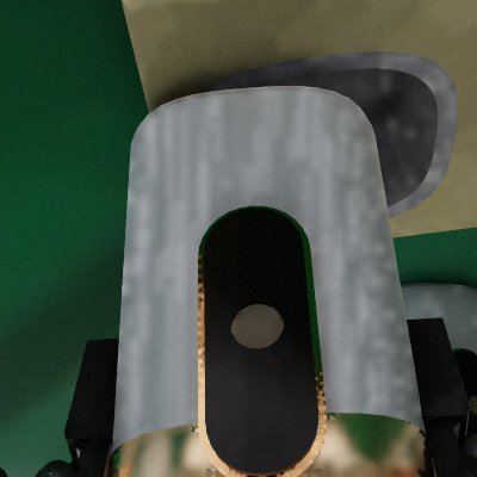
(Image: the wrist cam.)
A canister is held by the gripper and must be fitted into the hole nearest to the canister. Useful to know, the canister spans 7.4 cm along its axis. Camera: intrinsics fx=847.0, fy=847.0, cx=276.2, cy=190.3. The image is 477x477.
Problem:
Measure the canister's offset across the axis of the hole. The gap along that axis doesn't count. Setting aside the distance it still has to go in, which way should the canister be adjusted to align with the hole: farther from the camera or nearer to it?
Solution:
Farther
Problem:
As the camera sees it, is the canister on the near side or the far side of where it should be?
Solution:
the near side
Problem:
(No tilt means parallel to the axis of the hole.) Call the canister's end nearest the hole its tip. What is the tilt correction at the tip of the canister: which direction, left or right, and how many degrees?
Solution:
Left, 4°
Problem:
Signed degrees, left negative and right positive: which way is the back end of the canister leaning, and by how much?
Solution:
-4°
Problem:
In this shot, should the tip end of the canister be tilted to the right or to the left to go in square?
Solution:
It should be tilted to the left.
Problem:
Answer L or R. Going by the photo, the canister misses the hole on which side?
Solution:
L
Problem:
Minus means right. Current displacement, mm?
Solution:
14.5 mm
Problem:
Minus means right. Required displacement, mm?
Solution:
-14.5 mm
